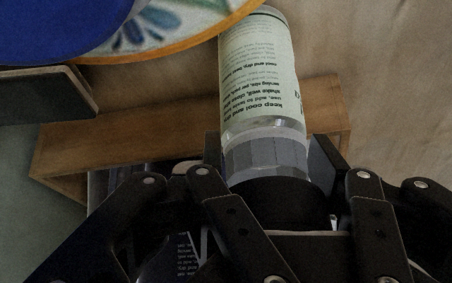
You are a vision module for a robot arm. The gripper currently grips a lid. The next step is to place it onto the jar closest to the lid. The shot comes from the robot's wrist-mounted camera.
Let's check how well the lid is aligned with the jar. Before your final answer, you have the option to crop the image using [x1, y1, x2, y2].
[200, 83, 400, 283]
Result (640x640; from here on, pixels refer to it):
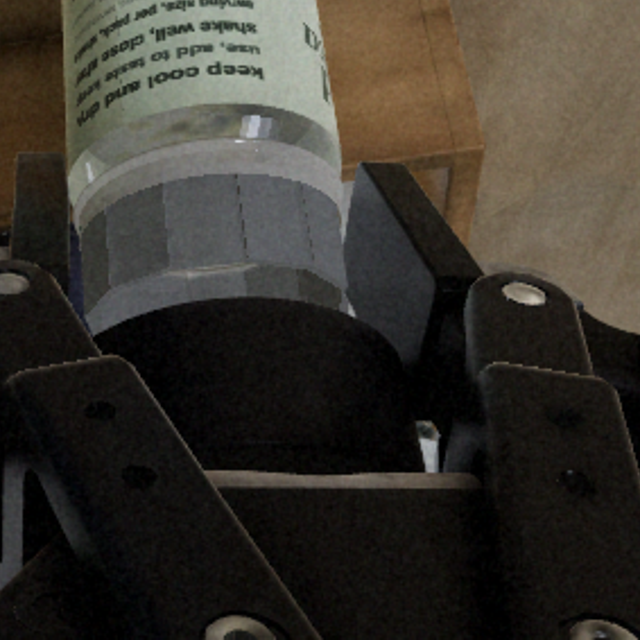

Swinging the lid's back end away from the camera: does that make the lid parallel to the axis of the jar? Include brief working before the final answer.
If it were straight, the lid would be seen about 72° from end-on
It's seen about 61° from end-on
Its back end leans 72 - 61 = 11° towards the camera, so its leading end points away from the camera
=> Yes

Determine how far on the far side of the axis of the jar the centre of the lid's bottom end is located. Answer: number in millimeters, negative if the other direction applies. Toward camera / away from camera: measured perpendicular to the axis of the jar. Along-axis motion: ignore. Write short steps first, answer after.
Leading end at x=222, y=398, jar at x=218, y=315
Gap along the axis ≈ 20.2 mm
Pushed straight on, it lands at x=207, y=264
Its miss has a component of 52.1 px towards the camera
Scale that way ≈ 2.56 px/mm
Offset = 52.1 / 2.56 = 20.4 mm
=> -20.4

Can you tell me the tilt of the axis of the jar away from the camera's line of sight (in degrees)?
68°

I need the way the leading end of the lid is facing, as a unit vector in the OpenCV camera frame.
[-0.02, -0.76, 0.65]

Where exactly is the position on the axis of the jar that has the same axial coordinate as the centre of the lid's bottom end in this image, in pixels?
x=232, y=438
